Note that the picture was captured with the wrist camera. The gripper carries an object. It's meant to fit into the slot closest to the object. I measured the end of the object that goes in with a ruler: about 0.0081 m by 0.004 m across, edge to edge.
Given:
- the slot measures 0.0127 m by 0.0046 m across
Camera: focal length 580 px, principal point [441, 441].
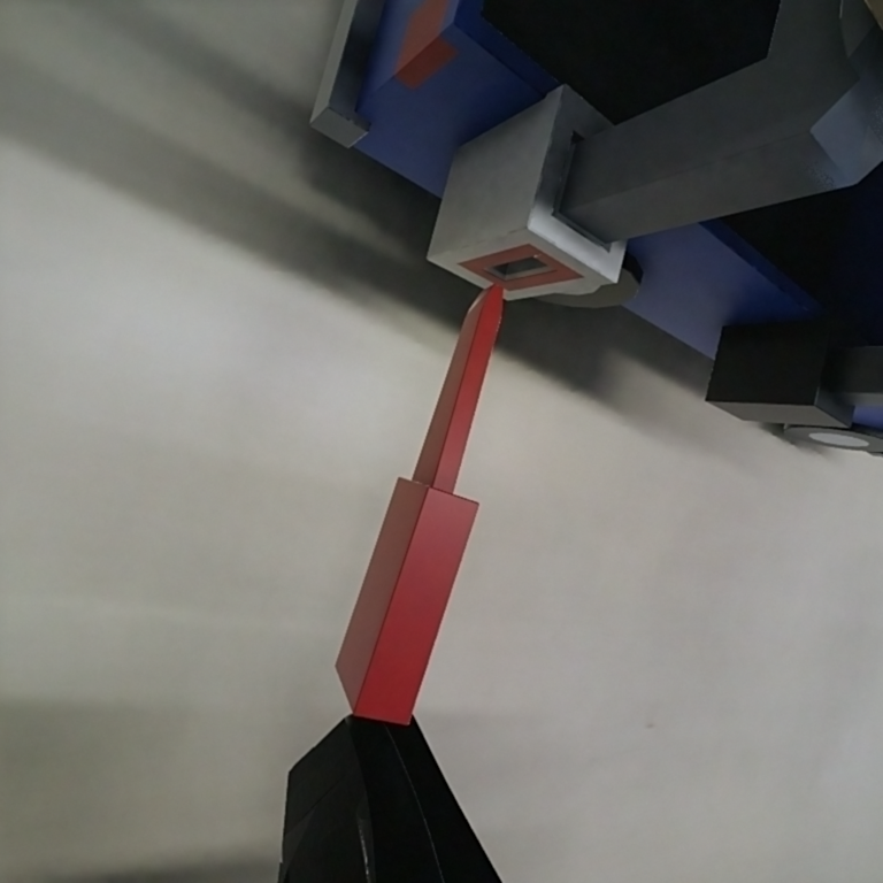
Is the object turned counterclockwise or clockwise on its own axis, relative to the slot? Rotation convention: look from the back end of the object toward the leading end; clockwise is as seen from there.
counterclockwise
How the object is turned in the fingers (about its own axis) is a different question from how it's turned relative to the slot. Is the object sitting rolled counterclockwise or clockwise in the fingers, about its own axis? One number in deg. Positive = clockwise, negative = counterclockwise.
-15
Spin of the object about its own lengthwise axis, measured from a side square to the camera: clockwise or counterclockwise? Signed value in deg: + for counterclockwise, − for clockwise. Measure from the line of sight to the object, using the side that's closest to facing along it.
-18
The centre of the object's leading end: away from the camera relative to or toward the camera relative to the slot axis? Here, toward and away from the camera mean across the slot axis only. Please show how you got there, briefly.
Leading end at [492, 289], slot at [518, 269]
Gap along the axis ≈ 5.8 mm
Pushed straight in, it lands at [500, 258]
Its miss has a component of 5.8 px toward the camera
Scale that way ≈ 2.05 px/mm
Offset = 5.8 / 2.05 = 2.8 mm
So: toward
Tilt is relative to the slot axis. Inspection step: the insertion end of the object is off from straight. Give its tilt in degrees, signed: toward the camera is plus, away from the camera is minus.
-2°
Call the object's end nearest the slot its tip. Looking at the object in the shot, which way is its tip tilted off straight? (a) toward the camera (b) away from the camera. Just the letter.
b
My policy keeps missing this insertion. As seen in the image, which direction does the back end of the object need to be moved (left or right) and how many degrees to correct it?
Right, 3 degrees
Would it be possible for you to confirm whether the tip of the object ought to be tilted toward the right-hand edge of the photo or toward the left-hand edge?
It ought to be tilted toward the left-hand edge.
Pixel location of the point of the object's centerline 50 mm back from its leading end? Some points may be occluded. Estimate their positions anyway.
[403, 557]
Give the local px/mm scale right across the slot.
5.4
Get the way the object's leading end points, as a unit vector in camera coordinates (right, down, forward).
[0.31, -0.95, 0.08]
